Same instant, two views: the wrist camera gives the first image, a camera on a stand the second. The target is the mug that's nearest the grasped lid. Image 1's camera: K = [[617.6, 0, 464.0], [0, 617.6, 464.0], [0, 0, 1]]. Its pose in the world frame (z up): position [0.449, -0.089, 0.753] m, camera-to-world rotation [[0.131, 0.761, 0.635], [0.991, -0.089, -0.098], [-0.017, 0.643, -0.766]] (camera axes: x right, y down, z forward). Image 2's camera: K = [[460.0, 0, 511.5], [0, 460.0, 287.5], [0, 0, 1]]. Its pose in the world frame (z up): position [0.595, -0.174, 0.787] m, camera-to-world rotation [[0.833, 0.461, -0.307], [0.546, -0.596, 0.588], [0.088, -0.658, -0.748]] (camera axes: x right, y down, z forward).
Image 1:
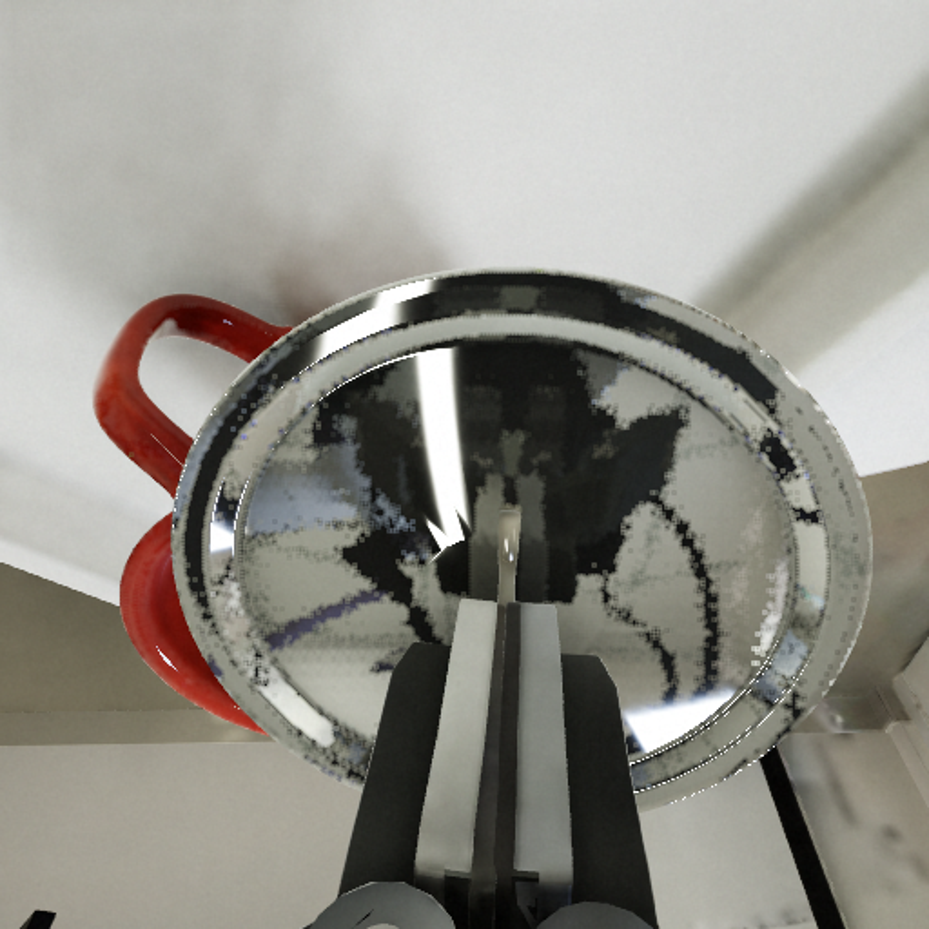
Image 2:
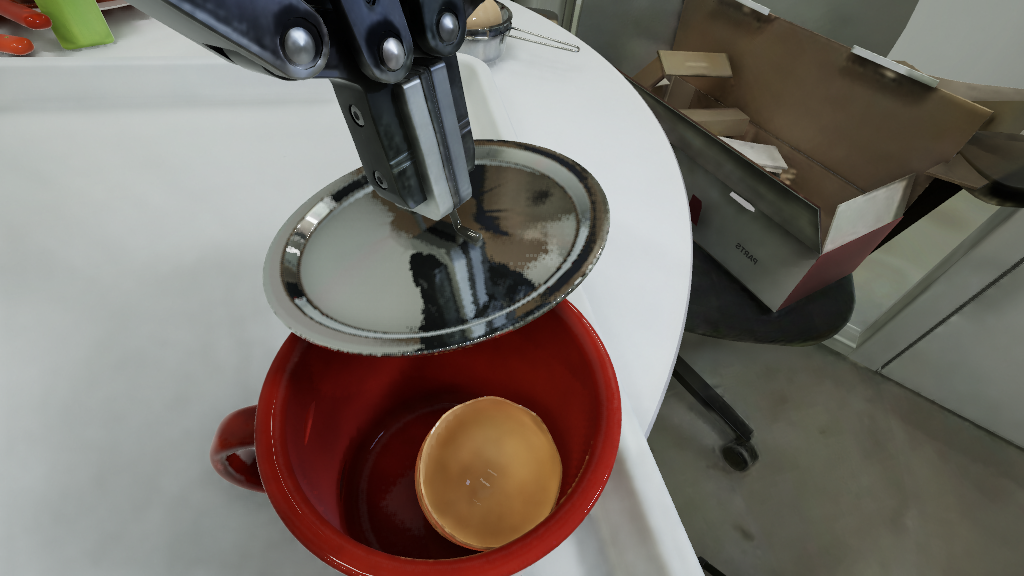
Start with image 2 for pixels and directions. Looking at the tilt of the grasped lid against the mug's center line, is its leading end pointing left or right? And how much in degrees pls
Right, 11 degrees
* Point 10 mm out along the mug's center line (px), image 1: (346, 695)
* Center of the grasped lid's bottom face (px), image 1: (504, 599)
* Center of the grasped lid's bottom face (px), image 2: (440, 231)
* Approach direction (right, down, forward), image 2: [-0.09, 0.66, 0.75]
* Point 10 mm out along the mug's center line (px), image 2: (447, 360)
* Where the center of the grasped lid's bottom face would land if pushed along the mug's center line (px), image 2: (441, 259)
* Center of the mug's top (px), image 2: (448, 380)
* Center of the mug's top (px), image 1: (354, 650)
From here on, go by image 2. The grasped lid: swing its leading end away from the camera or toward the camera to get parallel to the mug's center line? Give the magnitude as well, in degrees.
Away, 7 degrees
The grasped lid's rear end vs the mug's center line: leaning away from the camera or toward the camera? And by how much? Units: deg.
Away, 7 degrees
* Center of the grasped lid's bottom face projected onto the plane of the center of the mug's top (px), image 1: (502, 541)
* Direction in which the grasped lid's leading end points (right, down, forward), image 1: [0.08, -0.46, 0.89]
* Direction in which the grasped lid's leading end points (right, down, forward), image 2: [0.12, 0.72, 0.68]
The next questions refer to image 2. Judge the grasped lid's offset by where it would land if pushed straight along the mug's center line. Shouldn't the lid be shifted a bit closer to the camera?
Yes
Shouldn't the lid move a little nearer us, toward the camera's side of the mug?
Yes
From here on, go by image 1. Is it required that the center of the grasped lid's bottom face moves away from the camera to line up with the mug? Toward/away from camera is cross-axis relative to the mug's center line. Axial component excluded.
Yes
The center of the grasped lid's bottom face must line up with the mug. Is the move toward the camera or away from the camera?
Away
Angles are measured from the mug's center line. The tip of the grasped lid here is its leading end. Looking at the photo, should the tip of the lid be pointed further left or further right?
It should be pointed further left.
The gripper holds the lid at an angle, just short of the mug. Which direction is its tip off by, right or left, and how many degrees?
Right, 5 degrees
